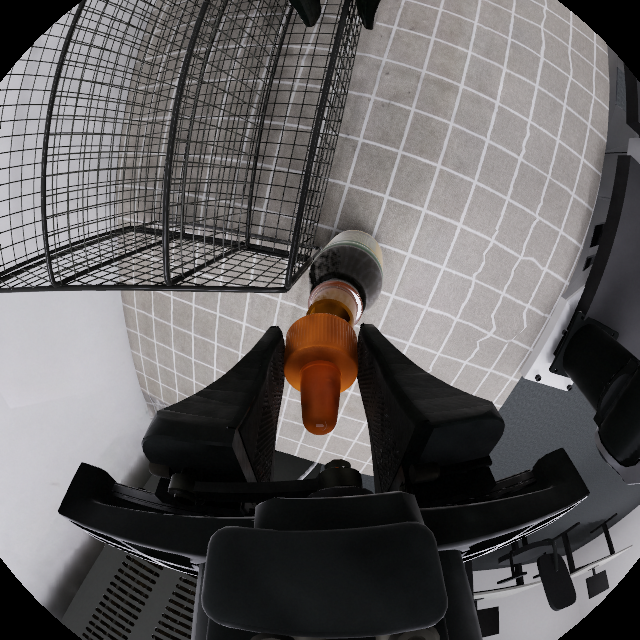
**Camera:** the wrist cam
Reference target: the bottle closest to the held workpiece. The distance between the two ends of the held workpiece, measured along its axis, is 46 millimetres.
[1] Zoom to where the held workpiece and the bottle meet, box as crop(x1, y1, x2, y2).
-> crop(220, 260, 420, 460)
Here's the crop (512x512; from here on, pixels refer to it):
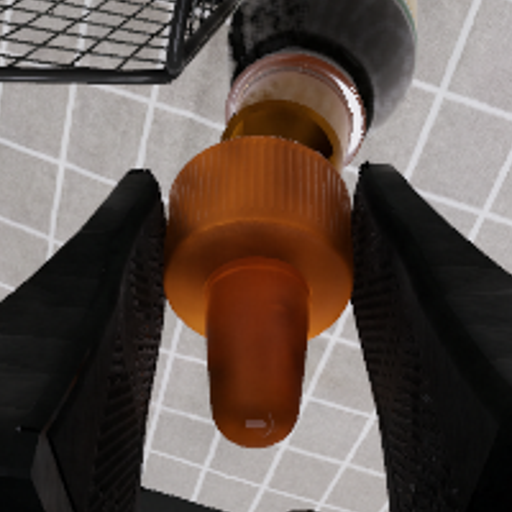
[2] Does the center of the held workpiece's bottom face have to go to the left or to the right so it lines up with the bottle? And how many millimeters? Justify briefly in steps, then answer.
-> Leading end at (259, 210), bottle at (280, 158)
Gap along the axis ≈ 20.1 mm
Pushed straight on, it lands at (278, 159)
Its miss has a component of 1.0 px to the left
Scale that way ≈ 5.04 px/mm
Offset = 1.0 / 5.04 = 0.2 mm
Answer: right, 0.2 mm
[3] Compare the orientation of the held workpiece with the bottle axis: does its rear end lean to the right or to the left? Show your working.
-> Leading end at (259, 210)
30 mm back along its center line: (255, 344)
If it were straight, that would be at (217, 318)
The difference has a component of 45.0 px to the right
At about 7.12 px/mm, that's 45.0 / 7.12 = 6.3 mm
Its rear end leans asin(6.3 / 30) = 12° that way, so its leading end points to the left
Answer: right
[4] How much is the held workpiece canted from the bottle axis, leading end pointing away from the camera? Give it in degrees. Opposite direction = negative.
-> -5
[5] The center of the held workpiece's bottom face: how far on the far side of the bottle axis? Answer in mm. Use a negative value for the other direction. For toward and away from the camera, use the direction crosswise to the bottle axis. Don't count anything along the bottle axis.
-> +0.3
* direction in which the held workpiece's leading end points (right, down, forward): [0.02, -0.58, 0.82]
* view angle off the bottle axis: 28°
